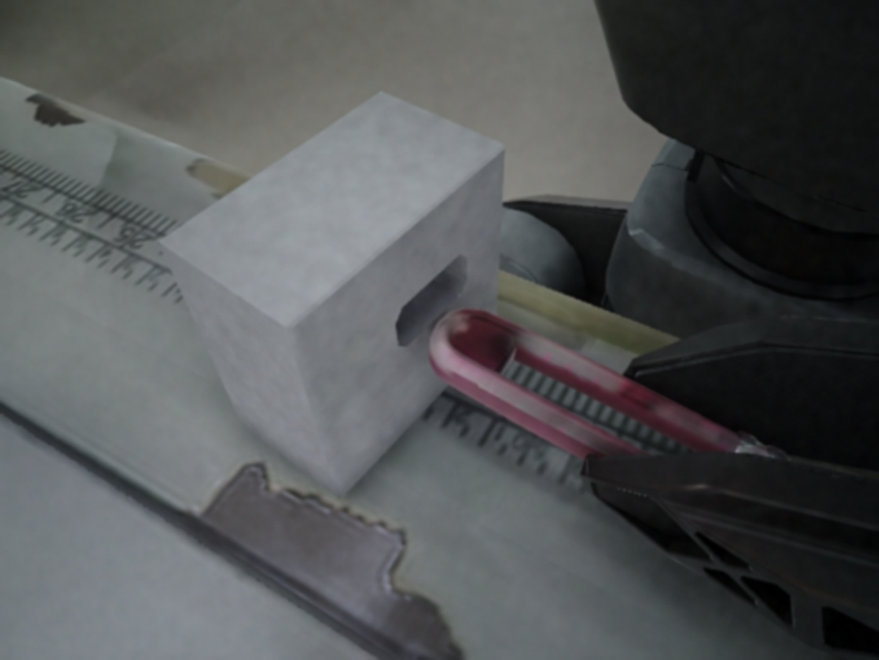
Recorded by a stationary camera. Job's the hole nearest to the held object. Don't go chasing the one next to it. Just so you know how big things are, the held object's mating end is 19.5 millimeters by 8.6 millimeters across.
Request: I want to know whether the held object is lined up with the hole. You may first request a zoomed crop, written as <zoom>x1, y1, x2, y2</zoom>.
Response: <zoom>280, 190, 660, 570</zoom>
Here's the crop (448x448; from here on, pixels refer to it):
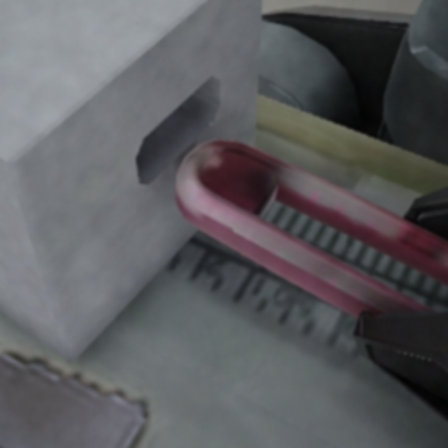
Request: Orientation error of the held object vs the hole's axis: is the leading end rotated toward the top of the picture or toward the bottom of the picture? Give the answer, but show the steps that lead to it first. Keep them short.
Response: Leading end at [185, 164]
50 mm back along its center line: [446, 300]
If it were straight, that would be at [437, 314]
The difference has a component of 15.8 px toward the top of the picture
At about 6.3 px/mm, that's 15.8 / 6.3 = 2.5 mm
Its back end leans asin(2.5 / 50) = 3° that way, so its leading end points toward the bottom of the picture
Final answer: Down
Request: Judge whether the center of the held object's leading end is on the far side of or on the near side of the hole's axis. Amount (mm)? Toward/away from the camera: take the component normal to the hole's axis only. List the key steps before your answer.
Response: Leading end at [185, 164], hole at [180, 130]
Gap along the axis ≈ 2.3 mm
Pushed straight in, it lands at [175, 158]
Its miss has a component of 10.0 px to the far side
Scale that way ≈ 2.45 px/mm
Offset = 10.0 / 2.45 = 4.1 mm
Final answer: 4.1 mm to the far side
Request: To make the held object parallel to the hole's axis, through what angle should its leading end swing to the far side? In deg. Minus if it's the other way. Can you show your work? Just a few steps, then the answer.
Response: If it were straight, the held object would be seen about 65° from end-on
It's seen about 74° from end-on
Its back end leans 74 - 65 = 9° to the far side, so its leading end points to the near side
Final answer: 9
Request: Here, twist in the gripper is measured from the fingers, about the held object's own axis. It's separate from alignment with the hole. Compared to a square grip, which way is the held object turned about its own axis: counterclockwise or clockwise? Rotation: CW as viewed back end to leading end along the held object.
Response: Clockwise
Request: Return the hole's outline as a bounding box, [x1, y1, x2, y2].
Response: [135, 77, 220, 184]
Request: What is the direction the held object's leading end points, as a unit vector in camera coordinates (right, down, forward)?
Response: [-0.85, -0.44, 0.28]
